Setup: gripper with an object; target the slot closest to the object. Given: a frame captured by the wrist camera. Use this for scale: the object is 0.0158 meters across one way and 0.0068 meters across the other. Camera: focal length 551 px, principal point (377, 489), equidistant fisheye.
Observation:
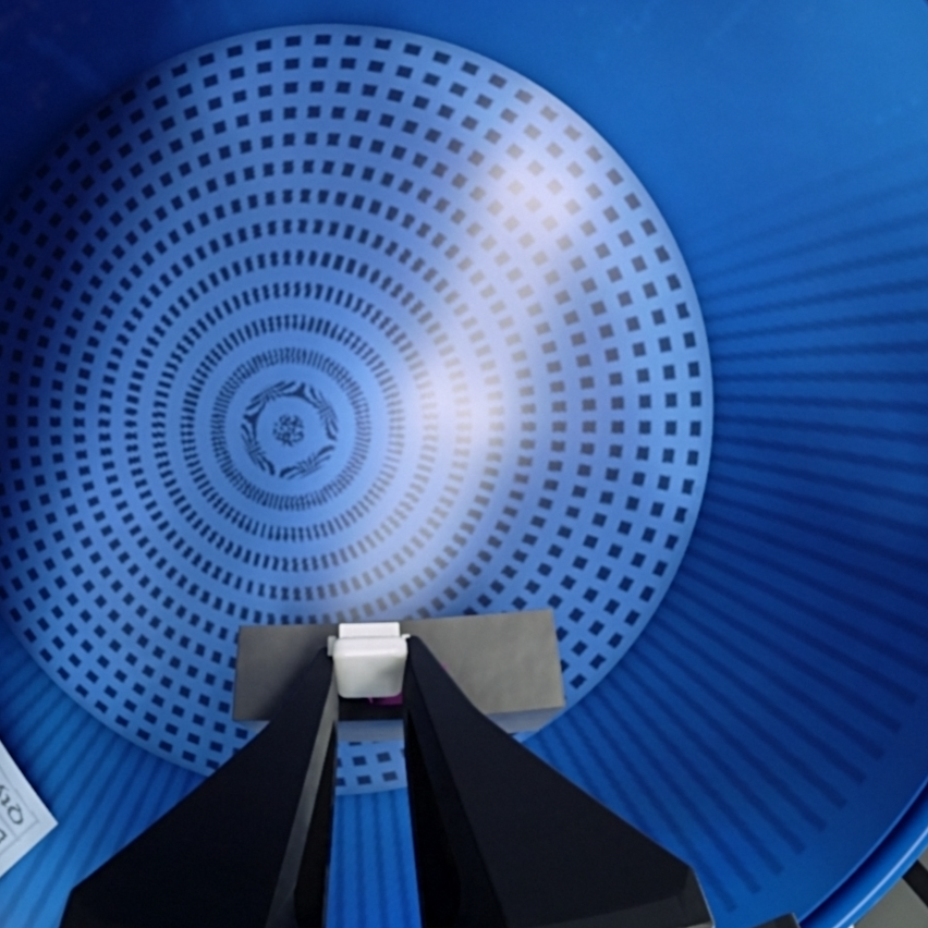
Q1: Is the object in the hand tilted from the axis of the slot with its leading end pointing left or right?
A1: Left

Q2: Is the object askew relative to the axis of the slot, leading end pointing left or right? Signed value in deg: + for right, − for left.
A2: -7

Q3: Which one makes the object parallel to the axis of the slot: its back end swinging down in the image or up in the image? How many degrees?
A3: Down, 8°

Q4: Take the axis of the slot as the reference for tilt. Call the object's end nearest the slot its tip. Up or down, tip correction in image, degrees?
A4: Up 8°
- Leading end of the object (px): (369, 684)
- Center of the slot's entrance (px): (402, 686)
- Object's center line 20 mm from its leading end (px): (369, 646)
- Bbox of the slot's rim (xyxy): [364, 668, 439, 704]
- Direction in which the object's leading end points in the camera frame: [-0.02, 0.66, 0.75]
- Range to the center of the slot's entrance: 12.8 cm
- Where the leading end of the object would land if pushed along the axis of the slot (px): (371, 688)
